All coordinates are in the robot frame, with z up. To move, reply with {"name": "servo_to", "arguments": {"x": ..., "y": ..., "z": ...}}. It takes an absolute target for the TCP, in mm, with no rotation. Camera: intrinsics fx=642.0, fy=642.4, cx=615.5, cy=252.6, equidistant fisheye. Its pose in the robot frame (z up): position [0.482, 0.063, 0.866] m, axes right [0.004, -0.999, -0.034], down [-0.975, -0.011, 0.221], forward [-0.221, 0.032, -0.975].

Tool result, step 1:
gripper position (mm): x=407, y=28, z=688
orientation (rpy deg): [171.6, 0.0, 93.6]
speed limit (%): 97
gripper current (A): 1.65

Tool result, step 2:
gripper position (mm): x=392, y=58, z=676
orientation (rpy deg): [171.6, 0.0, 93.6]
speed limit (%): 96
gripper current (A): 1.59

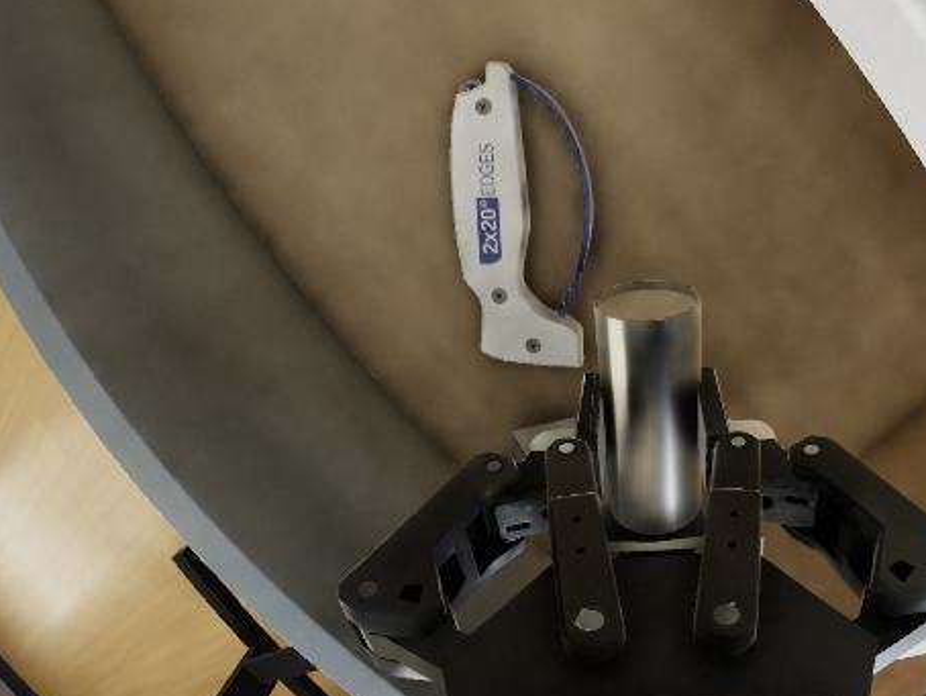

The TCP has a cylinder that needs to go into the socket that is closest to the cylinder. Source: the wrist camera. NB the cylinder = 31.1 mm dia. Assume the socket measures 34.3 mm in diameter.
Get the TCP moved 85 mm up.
{"name": "servo_to", "arguments": {"x": 392, "y": 58, "z": 761}}

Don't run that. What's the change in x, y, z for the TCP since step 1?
x=-15, y=30, z=-12

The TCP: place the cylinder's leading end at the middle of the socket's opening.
{"name": "servo_to", "arguments": {"x": 385, "y": 60, "z": 678}}
